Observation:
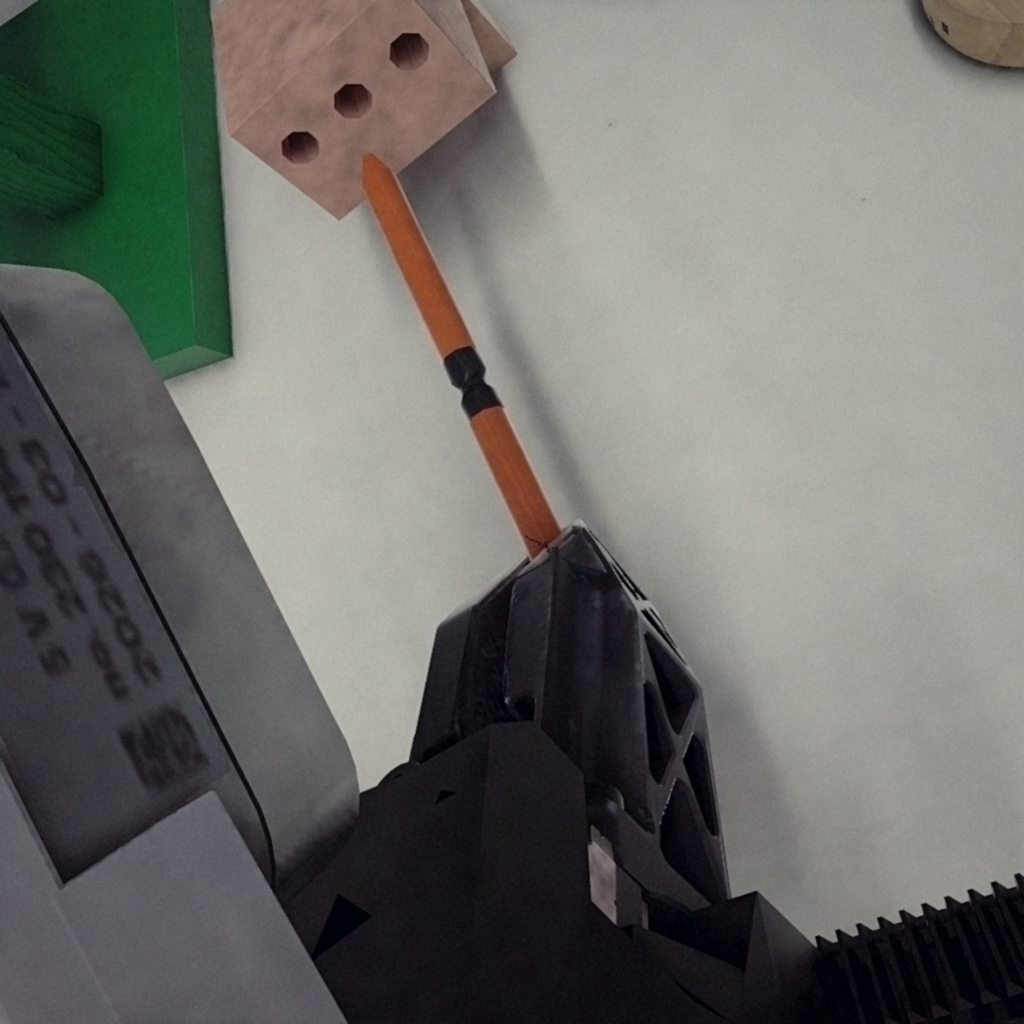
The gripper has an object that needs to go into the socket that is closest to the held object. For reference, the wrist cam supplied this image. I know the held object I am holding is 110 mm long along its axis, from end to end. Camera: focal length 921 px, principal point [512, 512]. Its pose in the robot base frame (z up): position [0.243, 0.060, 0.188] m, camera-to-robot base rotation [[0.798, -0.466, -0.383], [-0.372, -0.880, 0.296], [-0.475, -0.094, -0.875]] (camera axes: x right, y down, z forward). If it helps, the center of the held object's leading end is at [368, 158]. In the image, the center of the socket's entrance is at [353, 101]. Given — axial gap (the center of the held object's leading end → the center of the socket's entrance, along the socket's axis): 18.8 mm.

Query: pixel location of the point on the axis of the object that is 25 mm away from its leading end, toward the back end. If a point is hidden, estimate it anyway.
[413, 256]
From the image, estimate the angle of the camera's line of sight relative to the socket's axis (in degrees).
34.6
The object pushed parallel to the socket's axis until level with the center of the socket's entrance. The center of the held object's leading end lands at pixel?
[352, 100]
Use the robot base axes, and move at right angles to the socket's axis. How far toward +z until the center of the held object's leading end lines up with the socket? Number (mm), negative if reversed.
-0.2
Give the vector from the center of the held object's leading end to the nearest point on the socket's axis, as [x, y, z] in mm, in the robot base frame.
[-0.1, -0.1, -0.2]
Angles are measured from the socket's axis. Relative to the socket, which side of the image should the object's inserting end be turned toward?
Right
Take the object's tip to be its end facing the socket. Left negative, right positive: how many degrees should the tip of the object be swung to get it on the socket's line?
8.2°
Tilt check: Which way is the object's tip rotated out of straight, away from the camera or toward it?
The tip is rotated 11.4° toward the camera.
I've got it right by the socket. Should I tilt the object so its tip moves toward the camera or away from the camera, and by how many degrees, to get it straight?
Tip away from the camera, 11.4°
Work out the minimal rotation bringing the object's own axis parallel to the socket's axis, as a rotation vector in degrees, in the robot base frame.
[-14, 0, -2]
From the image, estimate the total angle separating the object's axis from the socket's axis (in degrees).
14.0
